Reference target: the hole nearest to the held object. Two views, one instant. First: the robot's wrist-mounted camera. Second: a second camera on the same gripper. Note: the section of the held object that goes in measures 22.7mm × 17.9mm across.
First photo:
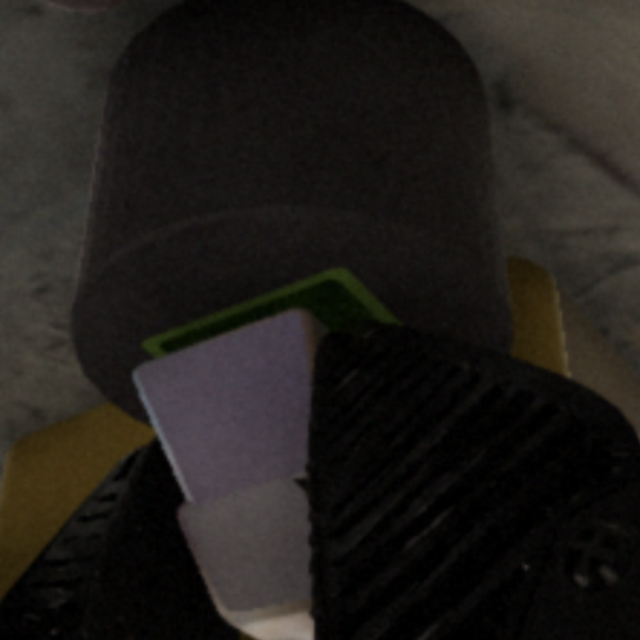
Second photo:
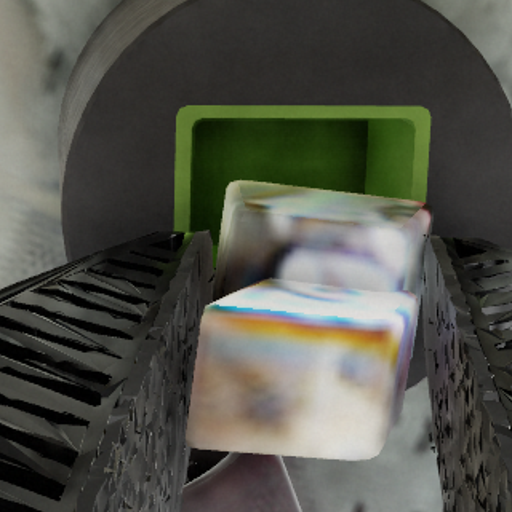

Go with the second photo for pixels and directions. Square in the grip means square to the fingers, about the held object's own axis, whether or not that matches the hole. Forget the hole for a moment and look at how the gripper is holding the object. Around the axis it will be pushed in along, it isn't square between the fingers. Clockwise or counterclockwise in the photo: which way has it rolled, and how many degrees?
clockwise, 7 degrees
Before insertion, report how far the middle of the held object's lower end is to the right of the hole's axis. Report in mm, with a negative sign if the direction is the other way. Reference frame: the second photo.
+0.9
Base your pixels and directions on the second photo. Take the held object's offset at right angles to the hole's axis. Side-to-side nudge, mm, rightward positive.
-0.9 mm
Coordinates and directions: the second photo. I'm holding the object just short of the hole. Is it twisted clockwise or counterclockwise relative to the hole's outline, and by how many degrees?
Clockwise, 6 degrees.
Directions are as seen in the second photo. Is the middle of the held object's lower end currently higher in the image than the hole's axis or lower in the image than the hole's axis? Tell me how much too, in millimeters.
5.8 mm lower
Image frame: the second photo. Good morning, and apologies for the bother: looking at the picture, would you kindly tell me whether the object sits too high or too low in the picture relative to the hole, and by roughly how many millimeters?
Too low, by 5.8 mm
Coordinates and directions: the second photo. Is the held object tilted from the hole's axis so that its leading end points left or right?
Right
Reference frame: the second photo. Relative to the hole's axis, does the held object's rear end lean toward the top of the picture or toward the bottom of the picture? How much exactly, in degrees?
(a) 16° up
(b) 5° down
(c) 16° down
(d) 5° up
d
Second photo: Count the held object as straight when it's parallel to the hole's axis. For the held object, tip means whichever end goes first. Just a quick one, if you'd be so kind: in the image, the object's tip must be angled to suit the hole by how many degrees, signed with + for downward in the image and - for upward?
-5°
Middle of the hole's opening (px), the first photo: (290, 353)
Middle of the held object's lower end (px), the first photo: (254, 368)
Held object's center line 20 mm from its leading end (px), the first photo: (269, 530)
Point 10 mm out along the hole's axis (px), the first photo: (288, 426)
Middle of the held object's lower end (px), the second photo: (319, 269)
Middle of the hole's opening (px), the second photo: (302, 207)
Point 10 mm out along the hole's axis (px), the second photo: (322, 232)
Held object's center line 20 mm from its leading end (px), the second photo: (347, 319)
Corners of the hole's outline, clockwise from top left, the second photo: (192, 118), (416, 118), (405, 291), (187, 297)
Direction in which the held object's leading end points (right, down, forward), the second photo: [-0.09, -0.11, 0.99]
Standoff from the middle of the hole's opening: 4.8 mm
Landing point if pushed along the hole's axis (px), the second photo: (309, 256)
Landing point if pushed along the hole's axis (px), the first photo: (255, 333)
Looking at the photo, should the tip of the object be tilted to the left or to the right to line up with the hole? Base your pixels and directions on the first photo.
To the right.
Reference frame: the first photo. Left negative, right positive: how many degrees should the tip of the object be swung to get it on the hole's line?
7°
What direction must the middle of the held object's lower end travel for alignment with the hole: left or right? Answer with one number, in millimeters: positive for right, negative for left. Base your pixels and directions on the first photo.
+4.2
